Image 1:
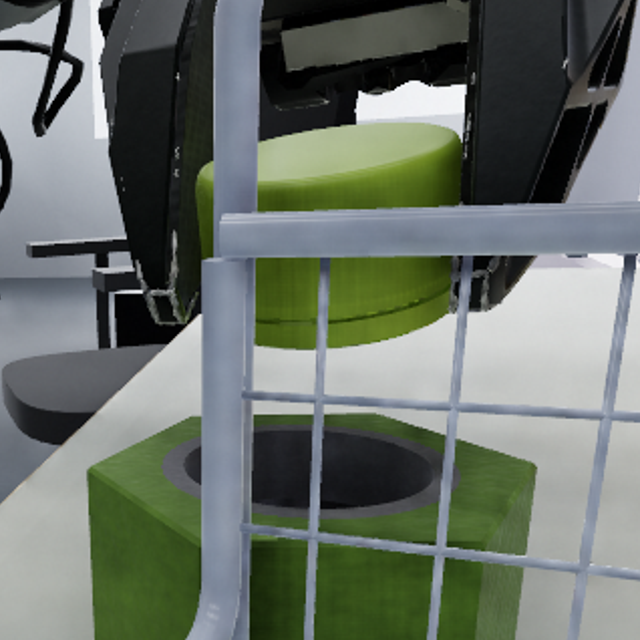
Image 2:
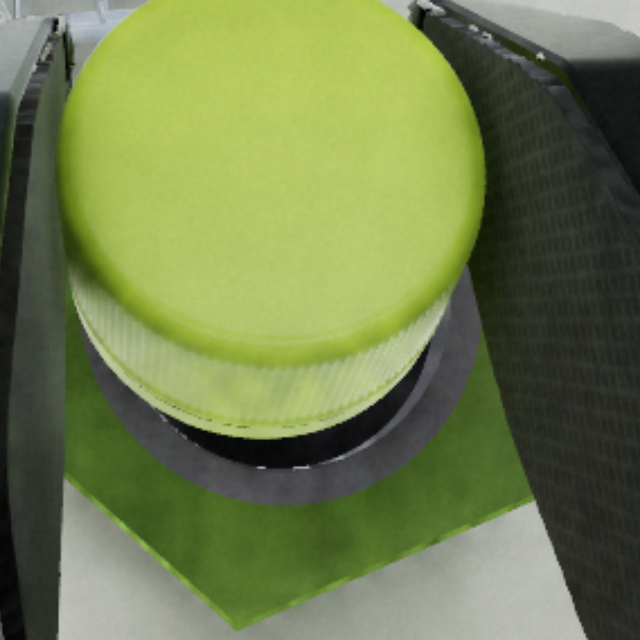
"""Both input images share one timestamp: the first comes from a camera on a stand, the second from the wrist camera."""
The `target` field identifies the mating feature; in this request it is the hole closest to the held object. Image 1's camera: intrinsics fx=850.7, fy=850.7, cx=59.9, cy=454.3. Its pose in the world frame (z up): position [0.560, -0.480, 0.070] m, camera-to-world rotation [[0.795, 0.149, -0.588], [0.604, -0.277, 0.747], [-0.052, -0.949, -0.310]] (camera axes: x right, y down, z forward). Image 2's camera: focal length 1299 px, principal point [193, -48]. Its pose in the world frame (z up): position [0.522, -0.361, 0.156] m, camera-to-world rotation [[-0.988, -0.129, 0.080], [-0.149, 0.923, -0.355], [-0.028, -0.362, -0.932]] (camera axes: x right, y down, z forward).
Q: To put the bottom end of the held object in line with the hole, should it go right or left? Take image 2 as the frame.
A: right
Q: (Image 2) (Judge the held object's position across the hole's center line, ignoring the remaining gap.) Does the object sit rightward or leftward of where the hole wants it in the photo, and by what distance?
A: Leftward, 2 mm
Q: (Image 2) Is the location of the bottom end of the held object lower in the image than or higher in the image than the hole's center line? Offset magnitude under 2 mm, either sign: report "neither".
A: neither
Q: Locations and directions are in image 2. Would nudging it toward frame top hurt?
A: Yes
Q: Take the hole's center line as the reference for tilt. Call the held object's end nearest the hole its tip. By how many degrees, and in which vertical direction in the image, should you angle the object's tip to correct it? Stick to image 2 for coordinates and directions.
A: 12° up
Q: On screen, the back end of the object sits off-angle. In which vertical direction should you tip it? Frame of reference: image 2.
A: Down
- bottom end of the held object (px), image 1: [330, 303]
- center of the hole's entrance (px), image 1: [304, 464]
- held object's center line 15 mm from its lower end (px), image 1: [324, 178]
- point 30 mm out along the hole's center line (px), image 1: [313, 230]
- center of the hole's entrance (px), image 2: [279, 286]
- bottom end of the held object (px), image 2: [256, 243]
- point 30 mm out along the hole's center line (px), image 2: [293, 234]
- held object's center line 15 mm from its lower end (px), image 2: [268, 162]
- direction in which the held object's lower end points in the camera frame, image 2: [-0.02, 0.56, 0.83]
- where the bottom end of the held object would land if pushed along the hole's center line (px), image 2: [252, 279]
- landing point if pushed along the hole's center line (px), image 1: [322, 468]
